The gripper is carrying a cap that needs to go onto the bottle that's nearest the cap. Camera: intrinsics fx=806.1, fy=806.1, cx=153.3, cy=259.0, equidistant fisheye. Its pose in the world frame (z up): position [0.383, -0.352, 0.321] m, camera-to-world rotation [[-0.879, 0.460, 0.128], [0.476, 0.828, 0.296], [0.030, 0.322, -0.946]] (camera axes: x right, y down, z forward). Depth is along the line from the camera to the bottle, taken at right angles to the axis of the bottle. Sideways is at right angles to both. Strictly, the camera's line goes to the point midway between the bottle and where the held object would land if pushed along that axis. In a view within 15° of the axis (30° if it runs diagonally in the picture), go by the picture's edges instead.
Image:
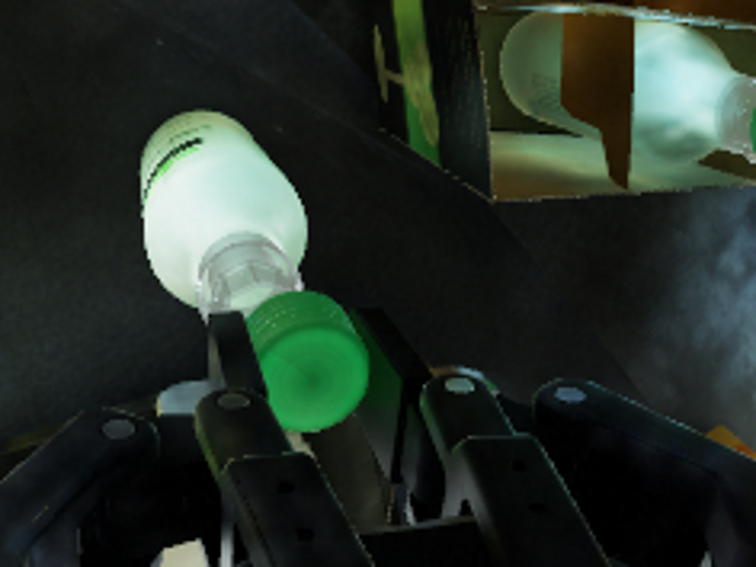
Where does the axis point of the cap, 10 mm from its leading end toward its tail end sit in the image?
x=303, y=362

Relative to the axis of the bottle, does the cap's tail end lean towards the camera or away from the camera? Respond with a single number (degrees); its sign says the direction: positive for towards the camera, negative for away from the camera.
-1

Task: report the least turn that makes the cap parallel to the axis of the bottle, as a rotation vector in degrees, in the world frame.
[1, 0, 0]

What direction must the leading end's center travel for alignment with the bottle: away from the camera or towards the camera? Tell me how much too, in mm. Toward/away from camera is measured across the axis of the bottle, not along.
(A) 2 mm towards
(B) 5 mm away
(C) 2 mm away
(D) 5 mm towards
D

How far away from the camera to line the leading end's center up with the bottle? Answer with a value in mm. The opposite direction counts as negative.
-5

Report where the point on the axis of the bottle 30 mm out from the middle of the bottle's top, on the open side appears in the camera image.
x=286, y=388

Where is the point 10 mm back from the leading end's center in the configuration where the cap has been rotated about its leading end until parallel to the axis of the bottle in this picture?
x=302, y=362

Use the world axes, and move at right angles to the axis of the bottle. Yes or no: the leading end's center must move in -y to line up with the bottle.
yes

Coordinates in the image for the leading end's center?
x=293, y=342

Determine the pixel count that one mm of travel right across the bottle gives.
4.6

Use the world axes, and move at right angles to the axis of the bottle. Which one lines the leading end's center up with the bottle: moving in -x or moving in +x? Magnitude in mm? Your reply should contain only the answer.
4 mm +x

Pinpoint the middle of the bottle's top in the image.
x=261, y=323

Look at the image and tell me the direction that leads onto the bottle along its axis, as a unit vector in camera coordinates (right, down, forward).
[-0.03, -0.32, 0.95]

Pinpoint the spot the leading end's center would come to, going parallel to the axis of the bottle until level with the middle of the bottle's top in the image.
x=290, y=334

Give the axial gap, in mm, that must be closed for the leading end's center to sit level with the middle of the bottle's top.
4 mm

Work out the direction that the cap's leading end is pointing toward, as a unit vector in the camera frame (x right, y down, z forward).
[-0.04, -0.33, 0.94]
